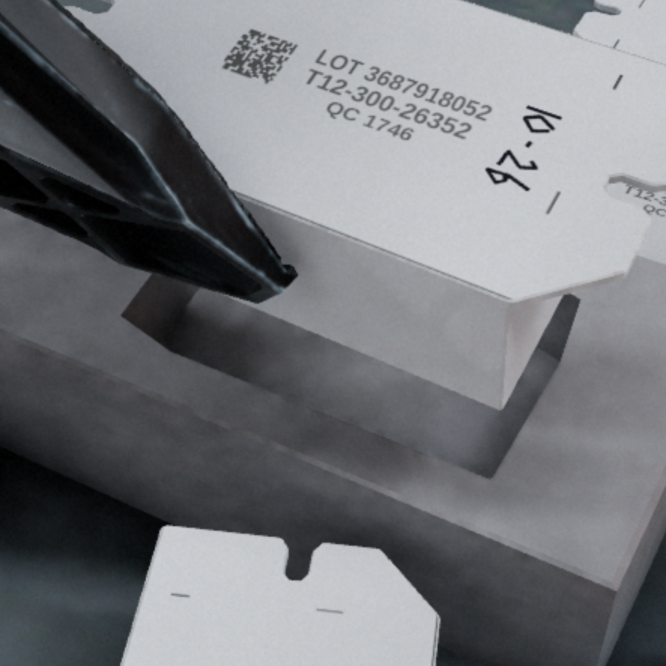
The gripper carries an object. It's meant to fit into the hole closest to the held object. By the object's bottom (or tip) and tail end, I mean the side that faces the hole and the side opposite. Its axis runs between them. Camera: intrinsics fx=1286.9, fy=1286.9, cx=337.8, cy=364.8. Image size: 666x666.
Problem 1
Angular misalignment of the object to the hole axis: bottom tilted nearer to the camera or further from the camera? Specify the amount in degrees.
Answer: 13.4° further
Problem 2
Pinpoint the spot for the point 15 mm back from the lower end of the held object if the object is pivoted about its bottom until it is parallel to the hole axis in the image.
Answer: (356, 128)
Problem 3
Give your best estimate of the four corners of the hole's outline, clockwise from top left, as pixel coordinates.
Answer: (241, 169), (602, 290), (491, 480), (95, 321)
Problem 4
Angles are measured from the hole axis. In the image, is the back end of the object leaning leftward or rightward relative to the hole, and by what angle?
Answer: Leftward, 3.9°
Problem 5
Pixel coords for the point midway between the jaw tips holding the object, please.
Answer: (371, 167)
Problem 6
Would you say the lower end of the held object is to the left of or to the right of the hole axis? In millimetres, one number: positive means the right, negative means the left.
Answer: 0.5
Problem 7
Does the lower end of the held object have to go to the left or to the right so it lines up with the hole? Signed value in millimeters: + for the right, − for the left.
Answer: -0.5
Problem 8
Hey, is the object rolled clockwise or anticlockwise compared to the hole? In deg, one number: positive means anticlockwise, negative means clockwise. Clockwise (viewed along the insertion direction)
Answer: -0.4
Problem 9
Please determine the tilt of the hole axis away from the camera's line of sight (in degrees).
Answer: 46.7
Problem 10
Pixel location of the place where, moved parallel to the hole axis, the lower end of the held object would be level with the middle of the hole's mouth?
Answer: (354, 338)
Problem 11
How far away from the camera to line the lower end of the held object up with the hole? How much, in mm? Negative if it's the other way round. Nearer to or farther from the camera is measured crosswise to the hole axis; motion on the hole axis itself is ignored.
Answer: 7.3
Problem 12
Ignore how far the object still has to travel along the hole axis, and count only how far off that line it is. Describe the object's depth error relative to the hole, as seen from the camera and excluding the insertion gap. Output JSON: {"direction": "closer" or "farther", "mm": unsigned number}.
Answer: {"direction": "closer", "mm": 7.3}
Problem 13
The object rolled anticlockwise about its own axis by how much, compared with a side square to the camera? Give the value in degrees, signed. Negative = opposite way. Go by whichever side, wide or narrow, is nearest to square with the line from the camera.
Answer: -32.6
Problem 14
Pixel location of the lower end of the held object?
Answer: (355, 216)
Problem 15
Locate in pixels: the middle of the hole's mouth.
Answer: (351, 305)
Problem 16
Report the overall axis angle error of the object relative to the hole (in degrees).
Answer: 13.9
